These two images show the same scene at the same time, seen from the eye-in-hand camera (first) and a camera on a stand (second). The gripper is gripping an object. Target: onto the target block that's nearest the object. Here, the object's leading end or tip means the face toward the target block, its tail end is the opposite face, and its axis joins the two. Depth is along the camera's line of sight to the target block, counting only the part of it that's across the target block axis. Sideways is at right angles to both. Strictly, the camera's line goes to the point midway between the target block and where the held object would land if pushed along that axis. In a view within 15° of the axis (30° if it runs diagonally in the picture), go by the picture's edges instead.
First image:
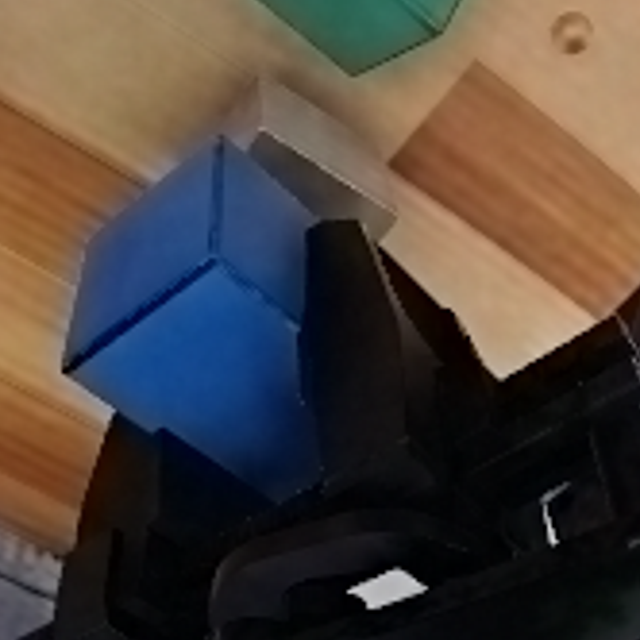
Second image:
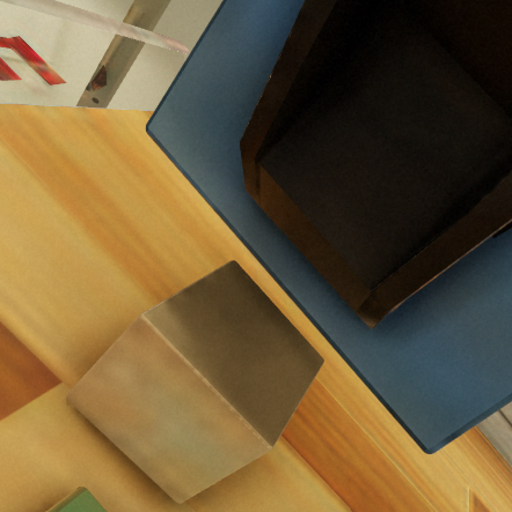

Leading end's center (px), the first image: [286, 300]
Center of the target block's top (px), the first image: [283, 236]
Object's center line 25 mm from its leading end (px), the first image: [291, 419]
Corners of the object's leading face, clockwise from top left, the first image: [83, 239], [220, 127], [467, 357], [336, 433]
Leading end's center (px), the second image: [317, 278]
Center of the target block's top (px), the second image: [251, 341]
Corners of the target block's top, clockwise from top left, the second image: [137, 312], [234, 255], [328, 360], [275, 452]
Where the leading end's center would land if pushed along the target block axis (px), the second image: [250, 334]
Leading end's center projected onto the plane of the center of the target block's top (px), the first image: [284, 245]
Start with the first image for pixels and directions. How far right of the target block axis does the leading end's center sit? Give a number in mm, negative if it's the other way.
+0.1
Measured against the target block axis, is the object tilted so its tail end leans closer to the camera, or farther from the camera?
Farther
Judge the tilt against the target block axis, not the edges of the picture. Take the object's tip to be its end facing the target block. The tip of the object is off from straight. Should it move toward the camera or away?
away
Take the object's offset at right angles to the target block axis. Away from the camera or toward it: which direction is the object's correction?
Toward the camera.
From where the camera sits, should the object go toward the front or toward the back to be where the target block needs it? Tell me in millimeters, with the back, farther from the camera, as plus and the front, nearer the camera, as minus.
-1.6 mm
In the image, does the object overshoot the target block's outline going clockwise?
Yes.
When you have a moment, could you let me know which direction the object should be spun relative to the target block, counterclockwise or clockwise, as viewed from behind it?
Counterclockwise
